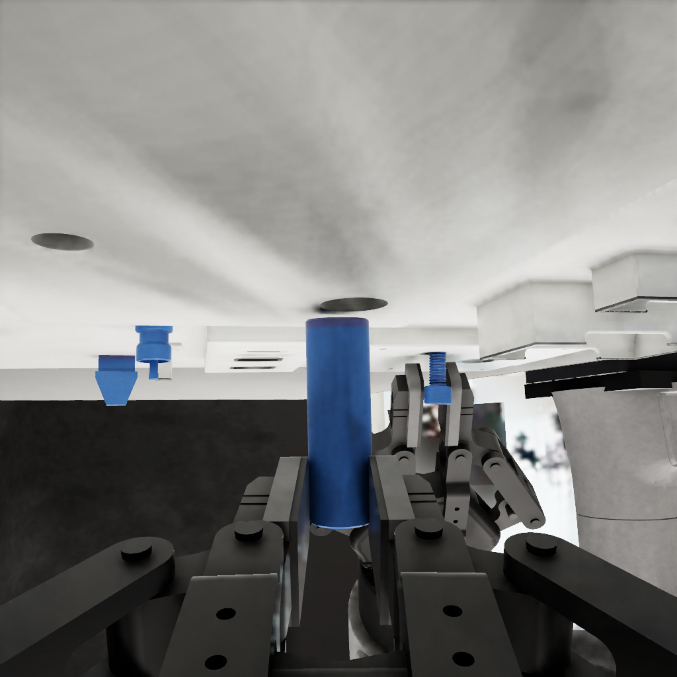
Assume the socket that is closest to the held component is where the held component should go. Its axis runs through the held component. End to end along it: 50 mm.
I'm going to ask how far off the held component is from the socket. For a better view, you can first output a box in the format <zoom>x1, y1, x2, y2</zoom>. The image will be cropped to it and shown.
<zoom>180, 270, 500, 590</zoom>
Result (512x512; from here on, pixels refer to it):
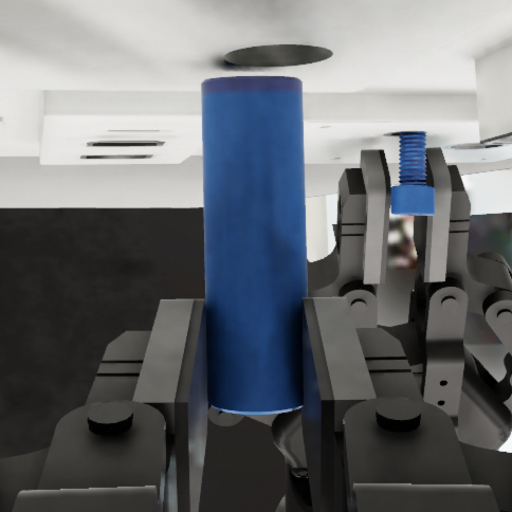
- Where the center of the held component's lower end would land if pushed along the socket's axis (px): [251, 61]
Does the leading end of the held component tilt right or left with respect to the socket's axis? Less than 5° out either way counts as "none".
none
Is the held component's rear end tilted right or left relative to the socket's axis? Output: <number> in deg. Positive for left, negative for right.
1
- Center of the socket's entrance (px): [278, 56]
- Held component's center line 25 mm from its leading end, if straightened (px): [256, 239]
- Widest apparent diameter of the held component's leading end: 101 px
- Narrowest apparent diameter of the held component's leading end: 8 px
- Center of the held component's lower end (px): [251, 79]
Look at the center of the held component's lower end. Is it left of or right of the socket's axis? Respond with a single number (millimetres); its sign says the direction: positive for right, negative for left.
-4.3
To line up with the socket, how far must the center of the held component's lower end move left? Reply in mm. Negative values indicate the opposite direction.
-4.3
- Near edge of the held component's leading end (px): [250, 75]
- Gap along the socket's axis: 2.9 mm
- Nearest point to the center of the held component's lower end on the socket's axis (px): [279, 75]
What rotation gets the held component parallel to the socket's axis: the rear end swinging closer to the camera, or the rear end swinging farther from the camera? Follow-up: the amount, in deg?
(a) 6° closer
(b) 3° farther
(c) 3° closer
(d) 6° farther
a
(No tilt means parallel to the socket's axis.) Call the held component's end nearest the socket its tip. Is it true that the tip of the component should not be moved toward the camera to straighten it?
Yes
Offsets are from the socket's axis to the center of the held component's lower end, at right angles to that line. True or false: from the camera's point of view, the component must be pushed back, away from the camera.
False
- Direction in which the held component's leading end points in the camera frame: [-0.02, -1.00, 0.05]
